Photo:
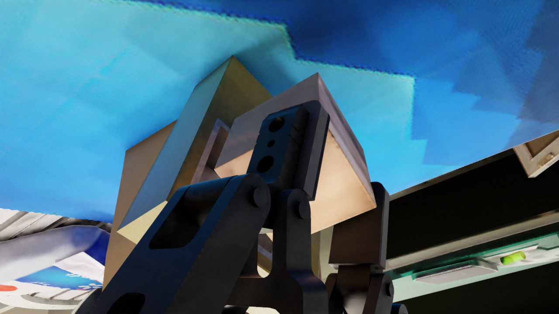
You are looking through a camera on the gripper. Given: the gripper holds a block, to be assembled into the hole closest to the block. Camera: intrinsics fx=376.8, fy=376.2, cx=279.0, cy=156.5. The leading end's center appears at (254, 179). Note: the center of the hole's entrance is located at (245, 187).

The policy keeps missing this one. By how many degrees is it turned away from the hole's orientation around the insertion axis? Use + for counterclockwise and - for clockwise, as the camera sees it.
-7°
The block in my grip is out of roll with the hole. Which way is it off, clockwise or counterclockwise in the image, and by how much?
Clockwise, by 7°.
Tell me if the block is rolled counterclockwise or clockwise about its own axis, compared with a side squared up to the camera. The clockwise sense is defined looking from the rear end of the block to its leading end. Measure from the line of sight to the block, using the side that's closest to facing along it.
Counterclockwise
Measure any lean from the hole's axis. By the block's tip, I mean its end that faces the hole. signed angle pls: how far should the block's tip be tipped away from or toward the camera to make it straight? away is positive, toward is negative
+12°
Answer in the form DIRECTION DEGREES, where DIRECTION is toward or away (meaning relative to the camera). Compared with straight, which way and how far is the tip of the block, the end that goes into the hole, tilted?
toward 12
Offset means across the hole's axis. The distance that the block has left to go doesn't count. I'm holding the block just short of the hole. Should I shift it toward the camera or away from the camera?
I should shift it away from the camera.
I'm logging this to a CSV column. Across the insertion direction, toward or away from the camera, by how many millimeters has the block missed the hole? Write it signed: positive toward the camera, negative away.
7.1
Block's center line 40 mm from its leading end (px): (328, 143)
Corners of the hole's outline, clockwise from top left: (220, 125), (283, 180), (271, 253), (193, 195)
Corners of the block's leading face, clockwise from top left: (234, 118), (284, 186), (277, 248), (213, 169)
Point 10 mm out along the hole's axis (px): (259, 179)
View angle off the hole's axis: 53°
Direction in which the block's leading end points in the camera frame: [-0.84, 0.42, 0.33]
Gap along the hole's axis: 12.7 mm
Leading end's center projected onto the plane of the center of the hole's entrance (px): (236, 189)
